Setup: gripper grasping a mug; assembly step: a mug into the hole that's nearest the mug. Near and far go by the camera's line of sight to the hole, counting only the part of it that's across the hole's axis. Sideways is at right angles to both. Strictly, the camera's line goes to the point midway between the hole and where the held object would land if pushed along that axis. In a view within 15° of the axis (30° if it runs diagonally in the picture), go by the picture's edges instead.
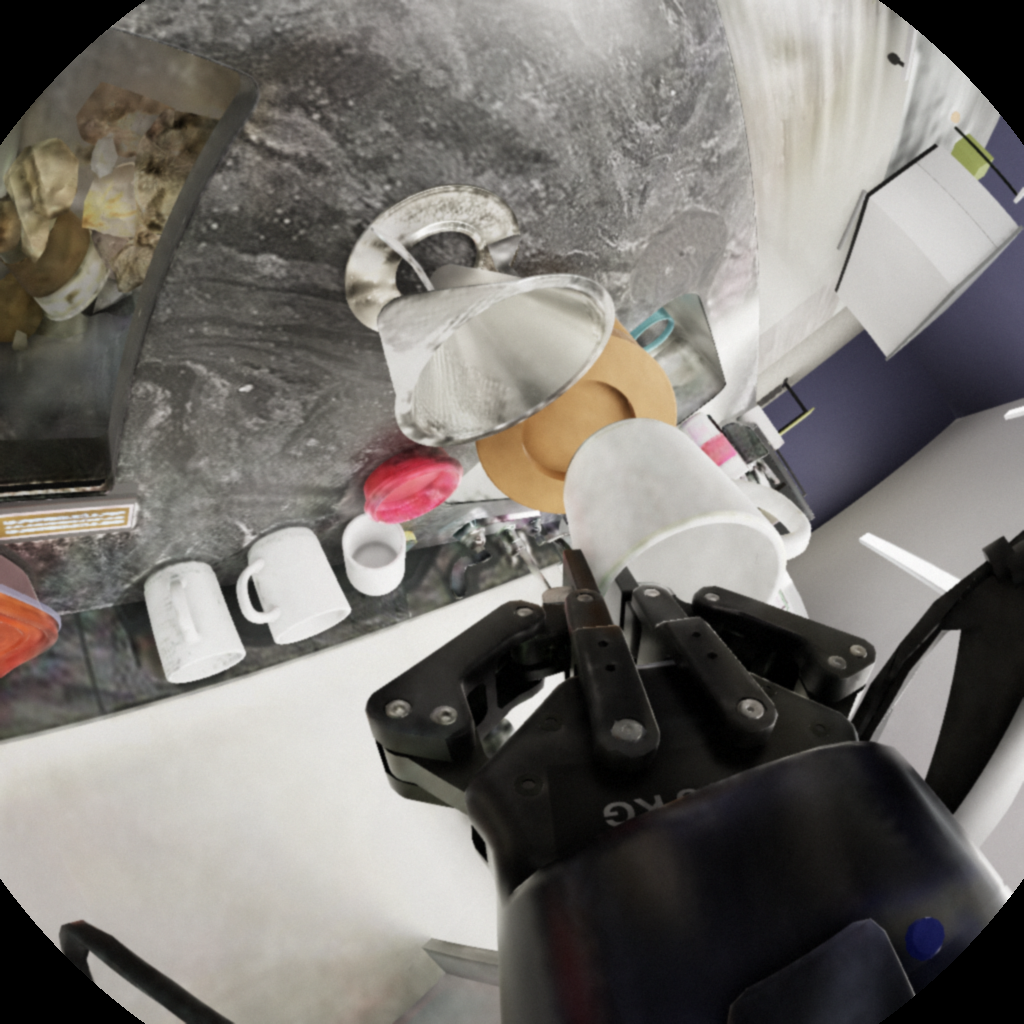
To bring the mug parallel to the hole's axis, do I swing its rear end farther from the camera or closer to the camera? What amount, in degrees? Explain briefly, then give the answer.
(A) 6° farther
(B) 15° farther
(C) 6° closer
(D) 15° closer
If it were straight, the mug would be seen about 41° from end-on
It's seen about 35° from end-on
Its rear end leans 41 - 35 = 6° closer to the camera, so its leading end points farther from the camera
Answer: A
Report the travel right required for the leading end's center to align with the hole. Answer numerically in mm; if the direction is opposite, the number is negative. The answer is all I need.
-15.1
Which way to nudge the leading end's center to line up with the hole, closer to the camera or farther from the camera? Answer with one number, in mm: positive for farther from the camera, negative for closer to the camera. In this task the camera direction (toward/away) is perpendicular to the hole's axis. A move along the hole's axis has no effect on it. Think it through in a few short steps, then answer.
Leading end at [631, 479], hole at [580, 434]
Gap along the axis ≈ 72.7 mm
Pushed straight in, it lands at [596, 415]
Its miss has a component of 9.1 px closer to the camera
Scale that way ≈ 1.27 px/mm
Offset = 9.1 / 1.27 = 7.2 mm
Answer: 7.2
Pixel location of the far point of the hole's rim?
[601, 475]
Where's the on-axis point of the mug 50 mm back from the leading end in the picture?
[661, 538]
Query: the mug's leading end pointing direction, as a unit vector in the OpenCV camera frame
[-0.04, -0.57, 0.82]
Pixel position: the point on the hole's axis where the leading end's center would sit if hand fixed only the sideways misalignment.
[610, 501]
